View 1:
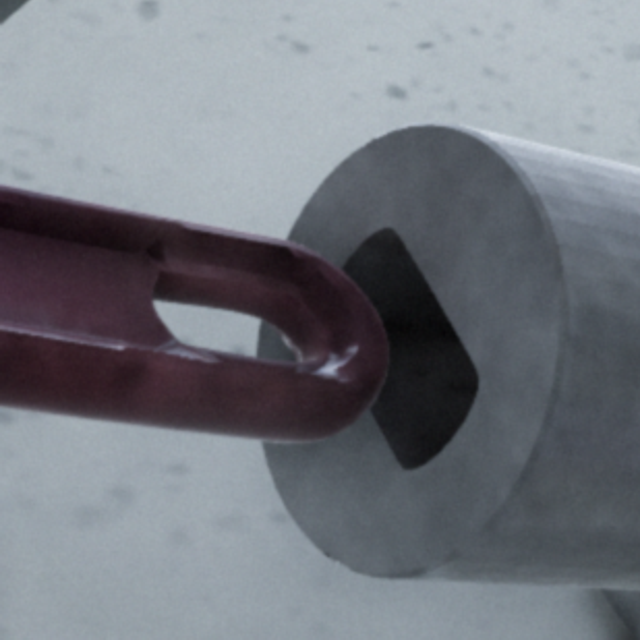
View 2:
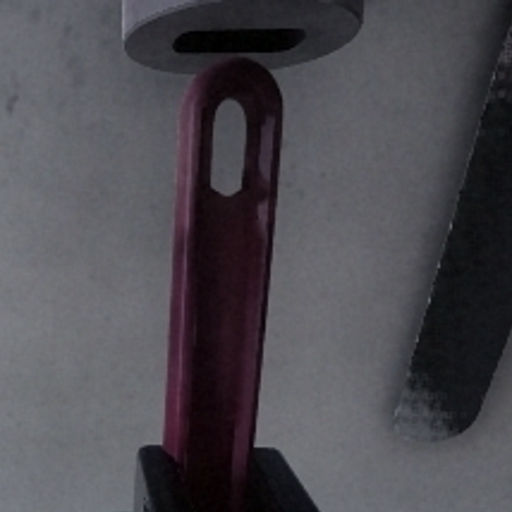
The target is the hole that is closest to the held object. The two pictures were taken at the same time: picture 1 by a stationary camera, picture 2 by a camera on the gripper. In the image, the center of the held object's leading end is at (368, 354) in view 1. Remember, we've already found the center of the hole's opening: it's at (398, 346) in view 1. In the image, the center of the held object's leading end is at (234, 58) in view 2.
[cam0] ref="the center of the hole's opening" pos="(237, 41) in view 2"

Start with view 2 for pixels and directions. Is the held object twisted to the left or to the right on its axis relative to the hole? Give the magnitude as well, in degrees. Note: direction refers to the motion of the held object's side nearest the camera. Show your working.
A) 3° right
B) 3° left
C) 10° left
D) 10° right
Across its leading end, its midline runs from (208, 56) to (259, 59)
Matched to the hole, that would run from (207, 58) to (261, 58)
So it's rolled about 10° to the right
Final answer: D
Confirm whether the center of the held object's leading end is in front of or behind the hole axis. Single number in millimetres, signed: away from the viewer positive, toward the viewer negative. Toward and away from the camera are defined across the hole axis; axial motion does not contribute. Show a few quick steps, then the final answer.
View 2: leading end at (234, 58), hole at (237, 41)
View 1: leading end at (368, 354), hole at (398, 346)
Let g be the gap along the axis, d the offset away from view 2's camera, and s the offset to the right in view 2
s ≈ -0.5 mm
In view 2 it looks 2.7 mm out along the axis: 0.96 g + 0.29 d = 2.7
In view 1 it looks 1.2 mm across the axis (down is positive): 0.88 d + 0.48 s = 1.2
Solving: g = 2.3 mm, d = 1.6 mm
Final answer: 1.6
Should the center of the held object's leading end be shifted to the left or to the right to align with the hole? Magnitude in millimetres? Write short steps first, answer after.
Leading end at (234, 58), hole at (237, 41)
Gap along the axis ≈ 2.3 mm
Pushed straight in, it lands at (234, 44)
Its miss has a component of 2.8 px to the left
Scale that way ≈ 5.57 px/mm
Offset = 2.8 / 5.57 = 0.5 mm
Final answer: right, 0.5 mm
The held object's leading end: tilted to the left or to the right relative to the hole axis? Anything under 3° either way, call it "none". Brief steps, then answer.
Leading end at (234, 58)
50 mm back along its center line: (217, 329)
If it were straight, that would be at (221, 329)
The difference has a component of 4.1 px to the left
At about 5.15 px/mm, that's 4.1 / 5.15 = 0.8 mm
Its back end leans asin(0.8 / 50) = 1° that way, so its leading end points to the right
Final answer: none
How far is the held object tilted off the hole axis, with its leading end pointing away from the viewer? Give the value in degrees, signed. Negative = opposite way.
1
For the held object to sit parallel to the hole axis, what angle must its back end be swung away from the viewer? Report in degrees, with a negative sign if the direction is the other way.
1
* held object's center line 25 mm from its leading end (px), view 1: (141, 318)
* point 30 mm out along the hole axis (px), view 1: (125, 307)
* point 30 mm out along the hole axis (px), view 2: (229, 211)
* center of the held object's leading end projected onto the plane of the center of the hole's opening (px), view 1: (387, 357)
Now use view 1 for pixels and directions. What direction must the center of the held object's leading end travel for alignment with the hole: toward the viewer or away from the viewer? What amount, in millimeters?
toward, 1.2 mm
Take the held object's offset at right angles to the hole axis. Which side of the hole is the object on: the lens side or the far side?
the far side
